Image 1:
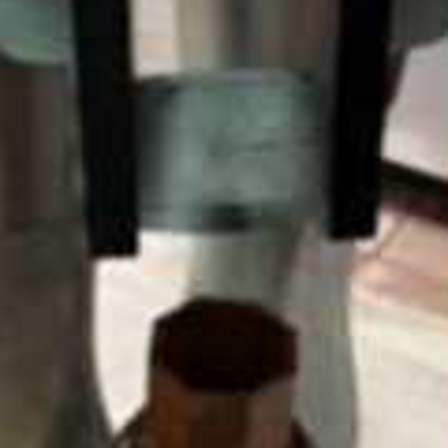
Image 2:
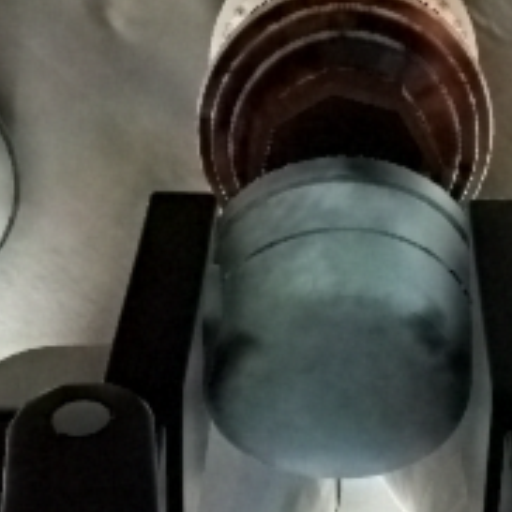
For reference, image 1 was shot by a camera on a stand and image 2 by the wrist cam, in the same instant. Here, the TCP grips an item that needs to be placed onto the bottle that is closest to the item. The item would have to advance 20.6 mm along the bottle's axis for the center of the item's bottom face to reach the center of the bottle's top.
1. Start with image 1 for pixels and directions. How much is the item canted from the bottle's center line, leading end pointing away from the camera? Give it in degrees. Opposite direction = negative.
-28
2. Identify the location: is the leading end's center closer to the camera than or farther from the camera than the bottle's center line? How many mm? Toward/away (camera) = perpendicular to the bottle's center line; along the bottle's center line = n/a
Farther, 4.3 mm
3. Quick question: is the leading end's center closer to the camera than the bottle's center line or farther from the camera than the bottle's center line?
Farther
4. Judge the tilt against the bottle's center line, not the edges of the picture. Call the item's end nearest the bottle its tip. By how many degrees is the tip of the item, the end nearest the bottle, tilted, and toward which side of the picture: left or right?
6° to the right
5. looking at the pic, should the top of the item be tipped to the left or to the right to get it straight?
right
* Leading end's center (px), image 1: (226, 219)
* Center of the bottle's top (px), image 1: (224, 345)
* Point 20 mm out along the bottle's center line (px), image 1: (231, 240)
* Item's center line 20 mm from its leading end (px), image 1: (221, 75)
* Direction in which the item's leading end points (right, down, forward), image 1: [0.02, 0.95, 0.30]
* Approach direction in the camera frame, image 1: [-0.07, 0.70, 0.71]
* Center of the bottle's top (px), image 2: (344, 181)
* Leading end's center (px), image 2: (342, 258)
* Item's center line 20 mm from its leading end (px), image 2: (339, 394)
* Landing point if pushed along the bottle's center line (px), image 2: (343, 216)
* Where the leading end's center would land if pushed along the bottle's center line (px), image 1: (219, 326)
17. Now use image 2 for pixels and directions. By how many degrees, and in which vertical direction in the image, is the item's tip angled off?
28° up
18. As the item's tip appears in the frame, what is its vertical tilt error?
Tip tilted up
